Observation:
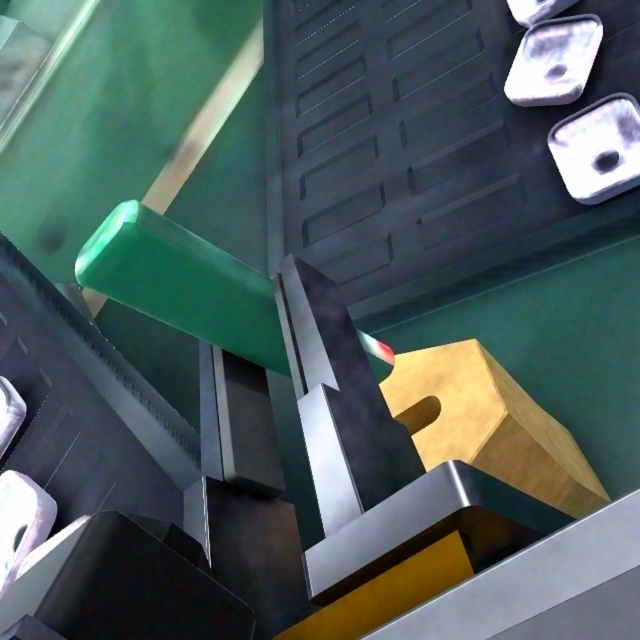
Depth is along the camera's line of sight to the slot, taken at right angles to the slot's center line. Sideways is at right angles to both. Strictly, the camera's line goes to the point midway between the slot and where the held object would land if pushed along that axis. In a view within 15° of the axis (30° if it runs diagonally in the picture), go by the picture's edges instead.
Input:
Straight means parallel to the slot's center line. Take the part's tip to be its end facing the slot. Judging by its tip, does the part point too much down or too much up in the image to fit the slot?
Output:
up
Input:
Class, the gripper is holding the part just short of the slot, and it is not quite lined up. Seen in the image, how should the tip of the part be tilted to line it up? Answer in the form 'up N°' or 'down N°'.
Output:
down 10°
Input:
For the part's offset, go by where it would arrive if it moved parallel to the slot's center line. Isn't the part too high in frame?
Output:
Yes
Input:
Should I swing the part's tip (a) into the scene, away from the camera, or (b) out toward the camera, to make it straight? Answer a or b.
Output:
b
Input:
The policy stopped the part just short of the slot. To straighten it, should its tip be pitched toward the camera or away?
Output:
Its tip should be pitched toward the camera.
